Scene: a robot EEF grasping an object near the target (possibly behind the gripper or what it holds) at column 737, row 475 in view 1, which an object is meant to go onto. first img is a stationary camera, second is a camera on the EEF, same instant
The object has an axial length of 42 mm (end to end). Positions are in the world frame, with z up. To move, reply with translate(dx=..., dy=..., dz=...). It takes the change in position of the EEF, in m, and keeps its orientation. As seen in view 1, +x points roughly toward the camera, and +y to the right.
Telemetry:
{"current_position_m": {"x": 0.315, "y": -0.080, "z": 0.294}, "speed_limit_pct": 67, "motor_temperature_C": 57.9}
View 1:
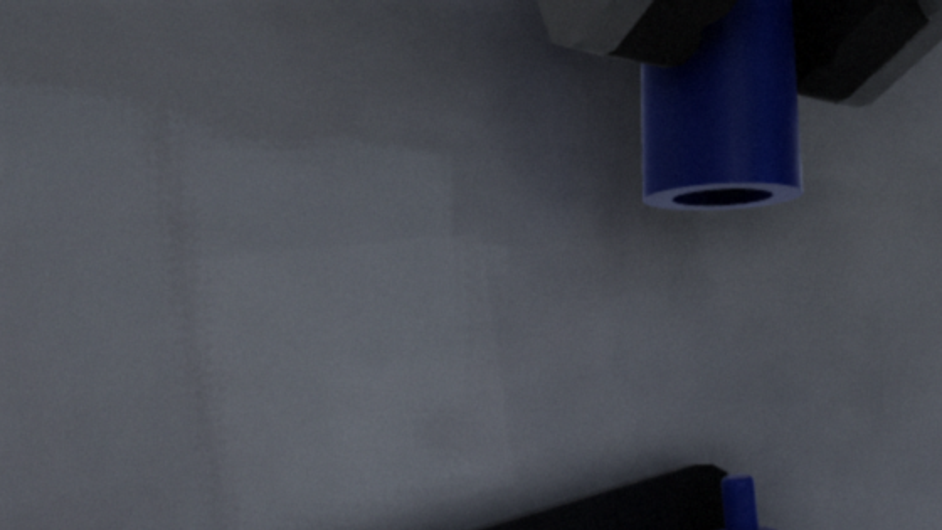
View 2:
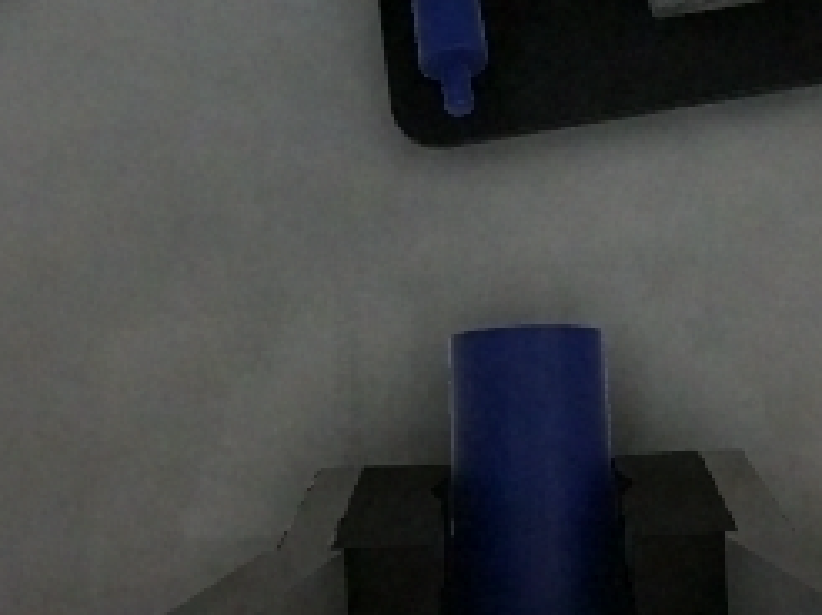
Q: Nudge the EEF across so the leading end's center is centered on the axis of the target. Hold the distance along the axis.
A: translate(dx=-0.008, dy=-0.003, dz=0.000)
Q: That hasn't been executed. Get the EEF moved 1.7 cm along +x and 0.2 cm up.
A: translate(dx=0.017, dy=0.000, dz=0.002)
